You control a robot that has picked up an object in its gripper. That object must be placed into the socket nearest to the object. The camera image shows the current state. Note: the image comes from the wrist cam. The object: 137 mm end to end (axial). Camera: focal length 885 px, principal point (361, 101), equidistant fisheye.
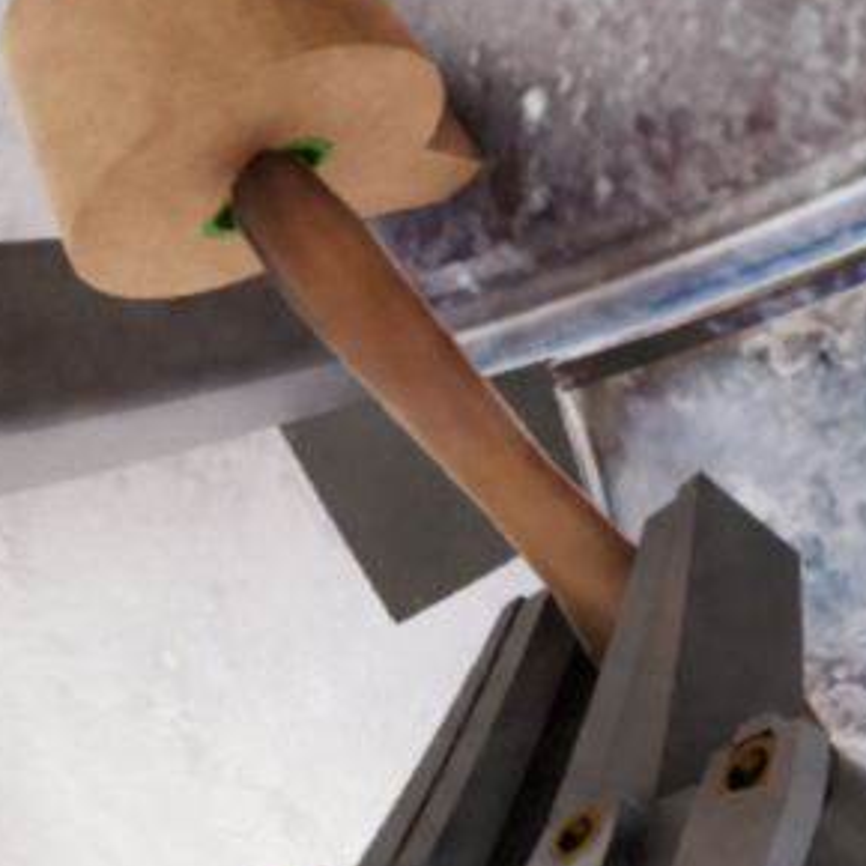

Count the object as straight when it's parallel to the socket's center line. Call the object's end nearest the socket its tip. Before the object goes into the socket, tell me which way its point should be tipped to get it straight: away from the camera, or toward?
Away
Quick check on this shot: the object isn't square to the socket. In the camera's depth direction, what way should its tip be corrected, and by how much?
Away from the camera, 3°
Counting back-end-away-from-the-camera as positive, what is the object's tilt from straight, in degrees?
3 degrees
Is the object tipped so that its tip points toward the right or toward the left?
Its tip points toward the left.
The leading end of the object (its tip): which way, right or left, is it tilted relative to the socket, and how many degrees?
Left, 10°
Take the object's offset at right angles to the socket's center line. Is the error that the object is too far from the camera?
No
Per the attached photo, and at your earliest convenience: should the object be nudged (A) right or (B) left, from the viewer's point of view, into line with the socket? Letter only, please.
A
